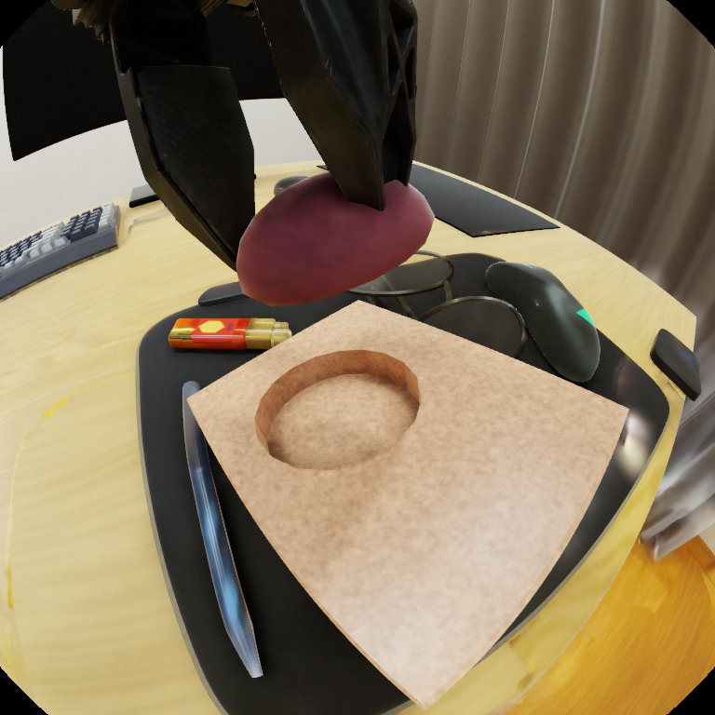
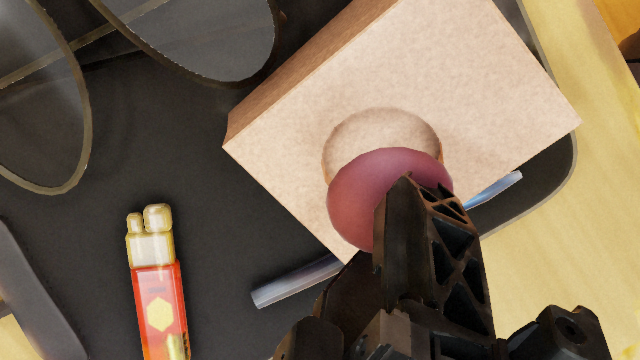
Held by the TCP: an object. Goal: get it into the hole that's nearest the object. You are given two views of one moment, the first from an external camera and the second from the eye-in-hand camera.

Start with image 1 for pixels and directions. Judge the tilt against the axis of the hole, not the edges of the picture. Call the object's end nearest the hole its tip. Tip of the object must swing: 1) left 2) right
1
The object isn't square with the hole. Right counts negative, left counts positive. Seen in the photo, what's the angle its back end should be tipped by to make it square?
-9°
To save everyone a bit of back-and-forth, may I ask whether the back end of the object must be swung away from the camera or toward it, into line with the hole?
Away
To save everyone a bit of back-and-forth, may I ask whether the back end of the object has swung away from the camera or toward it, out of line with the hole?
Toward
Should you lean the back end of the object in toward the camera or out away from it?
away
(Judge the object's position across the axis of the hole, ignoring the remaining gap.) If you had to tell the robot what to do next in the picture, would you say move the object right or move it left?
I'd say move it left.
